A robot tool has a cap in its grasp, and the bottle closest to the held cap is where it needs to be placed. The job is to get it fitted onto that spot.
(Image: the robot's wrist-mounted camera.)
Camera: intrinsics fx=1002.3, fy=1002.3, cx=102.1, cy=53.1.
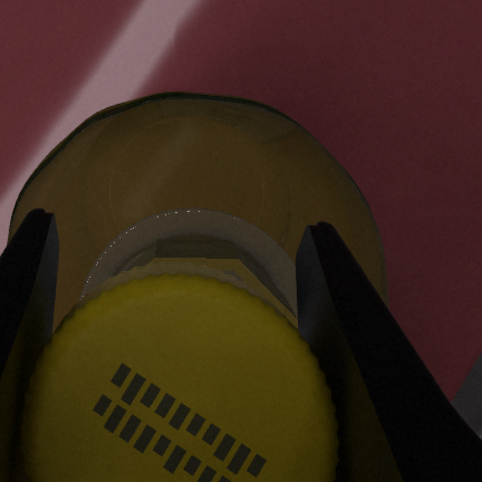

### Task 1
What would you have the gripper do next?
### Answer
Tilt the cap's tail end 6 deg to the far side, pivoting on its leading end. Move the cap 2.7 mm right and 3.1 mm to the near side. Then slide it straight on.
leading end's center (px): [174, 401]
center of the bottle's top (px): [196, 359]
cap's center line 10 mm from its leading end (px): [176, 419]
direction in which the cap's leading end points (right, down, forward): [0.05, 0.16, 0.99]
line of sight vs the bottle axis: 14 deg

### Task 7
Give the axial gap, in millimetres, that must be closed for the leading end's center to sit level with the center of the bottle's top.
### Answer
Can't tell exactly when looking along the axis: roughly 0 to 8 mm. A look from the side would help.
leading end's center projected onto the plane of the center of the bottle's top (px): [174, 385]
